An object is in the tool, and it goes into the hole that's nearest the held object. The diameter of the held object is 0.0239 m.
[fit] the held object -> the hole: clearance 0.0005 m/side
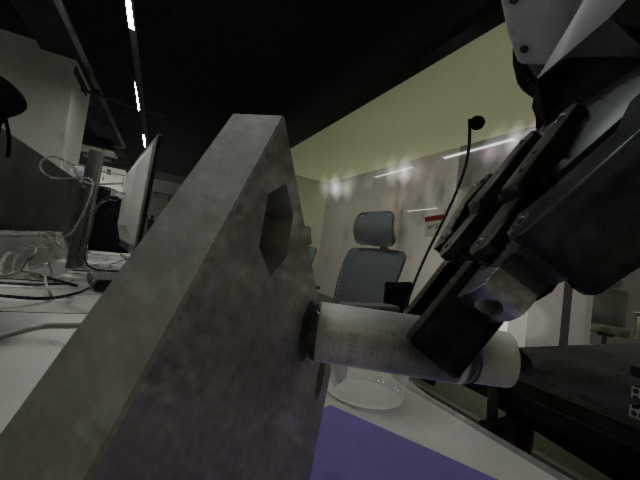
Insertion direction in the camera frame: [-0.97, -0.12, 0.21]
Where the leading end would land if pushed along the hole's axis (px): [307, 329]
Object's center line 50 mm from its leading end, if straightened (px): [438, 352]
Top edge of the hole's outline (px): [312, 300]
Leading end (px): [311, 329]
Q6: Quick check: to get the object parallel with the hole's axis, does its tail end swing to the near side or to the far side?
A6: Near side
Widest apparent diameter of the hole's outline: 63 px
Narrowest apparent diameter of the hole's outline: 12 px
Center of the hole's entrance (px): [307, 330]
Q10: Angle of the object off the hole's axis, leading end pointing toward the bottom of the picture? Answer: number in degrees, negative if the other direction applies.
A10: 2
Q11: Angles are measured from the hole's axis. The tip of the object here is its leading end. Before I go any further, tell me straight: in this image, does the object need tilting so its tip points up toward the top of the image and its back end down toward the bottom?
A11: Yes
